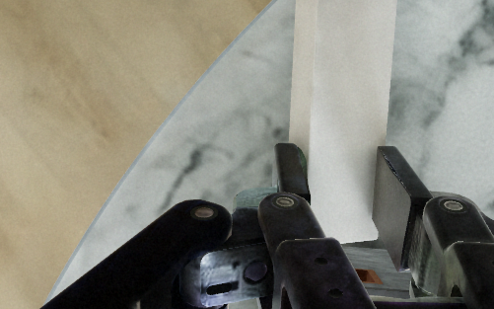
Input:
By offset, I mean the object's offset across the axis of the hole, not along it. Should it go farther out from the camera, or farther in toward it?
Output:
Farther out from the camera, 7.0 mm.

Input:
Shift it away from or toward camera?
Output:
Away

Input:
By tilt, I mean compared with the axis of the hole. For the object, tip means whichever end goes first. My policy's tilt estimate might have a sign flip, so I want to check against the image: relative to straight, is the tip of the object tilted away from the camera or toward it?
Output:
The tip is tilted away from the camera.
